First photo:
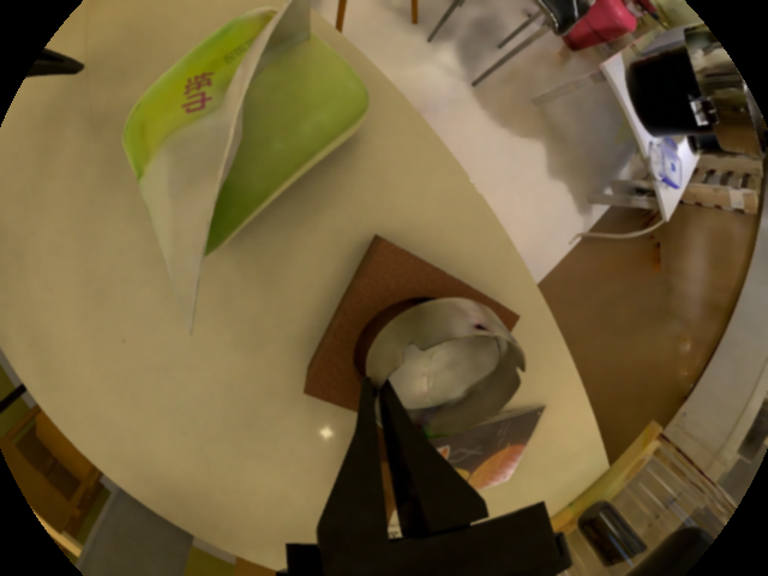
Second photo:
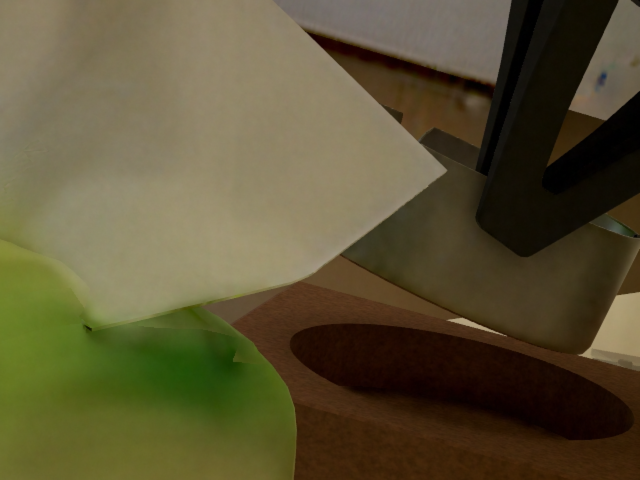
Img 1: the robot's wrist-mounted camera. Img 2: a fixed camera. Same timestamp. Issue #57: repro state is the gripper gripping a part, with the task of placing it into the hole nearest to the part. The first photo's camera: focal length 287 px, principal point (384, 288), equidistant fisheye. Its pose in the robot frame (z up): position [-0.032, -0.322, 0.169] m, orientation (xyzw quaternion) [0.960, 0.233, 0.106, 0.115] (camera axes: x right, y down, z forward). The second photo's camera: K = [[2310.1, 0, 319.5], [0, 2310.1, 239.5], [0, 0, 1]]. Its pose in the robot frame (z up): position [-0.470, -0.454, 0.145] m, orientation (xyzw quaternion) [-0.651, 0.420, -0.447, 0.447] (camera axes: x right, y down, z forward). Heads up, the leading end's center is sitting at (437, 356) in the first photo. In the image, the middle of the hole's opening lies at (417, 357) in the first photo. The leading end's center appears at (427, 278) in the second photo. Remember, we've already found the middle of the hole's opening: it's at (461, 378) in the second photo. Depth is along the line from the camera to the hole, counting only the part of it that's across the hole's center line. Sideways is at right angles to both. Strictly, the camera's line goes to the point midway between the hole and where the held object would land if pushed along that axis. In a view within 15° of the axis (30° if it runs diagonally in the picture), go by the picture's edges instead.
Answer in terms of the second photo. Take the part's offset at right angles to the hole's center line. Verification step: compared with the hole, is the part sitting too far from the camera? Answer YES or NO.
YES

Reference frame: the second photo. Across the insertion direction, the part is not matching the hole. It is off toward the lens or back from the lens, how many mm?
Back from the lens, 1 mm.

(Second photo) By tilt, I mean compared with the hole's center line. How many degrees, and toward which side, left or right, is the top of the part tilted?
13.0 degrees, right

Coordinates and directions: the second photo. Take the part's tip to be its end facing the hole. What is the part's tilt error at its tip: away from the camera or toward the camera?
The tip is off by 5.0° toward the camera.

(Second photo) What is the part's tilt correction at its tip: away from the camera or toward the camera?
The tip needs 5.0° away from the camera.
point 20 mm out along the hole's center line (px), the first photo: (425, 374)
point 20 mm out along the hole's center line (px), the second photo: (480, 297)
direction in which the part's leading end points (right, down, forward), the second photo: [-0.43, 0.89, 0.13]
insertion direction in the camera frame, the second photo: [-0.21, 0.96, 0.20]
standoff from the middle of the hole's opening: 21 mm
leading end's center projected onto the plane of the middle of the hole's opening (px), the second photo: (408, 364)
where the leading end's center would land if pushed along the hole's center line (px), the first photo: (426, 340)

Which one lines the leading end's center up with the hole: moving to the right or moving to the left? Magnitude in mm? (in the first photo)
left, 11 mm

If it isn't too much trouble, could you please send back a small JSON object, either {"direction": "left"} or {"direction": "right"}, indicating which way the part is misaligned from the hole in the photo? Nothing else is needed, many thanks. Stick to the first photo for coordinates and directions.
{"direction": "right"}
